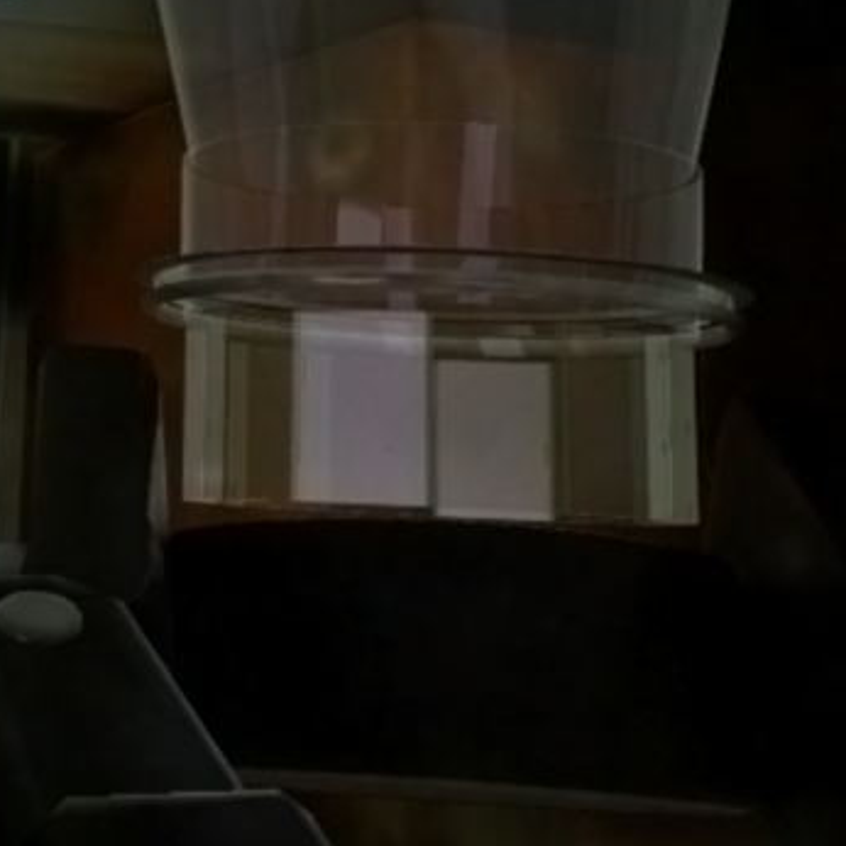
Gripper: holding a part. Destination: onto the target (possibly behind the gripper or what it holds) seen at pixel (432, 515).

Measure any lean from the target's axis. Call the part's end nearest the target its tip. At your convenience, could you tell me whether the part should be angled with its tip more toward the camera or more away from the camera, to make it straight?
Toward
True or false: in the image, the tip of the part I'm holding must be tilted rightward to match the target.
True
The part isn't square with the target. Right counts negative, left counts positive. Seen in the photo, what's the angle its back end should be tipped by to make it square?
2°
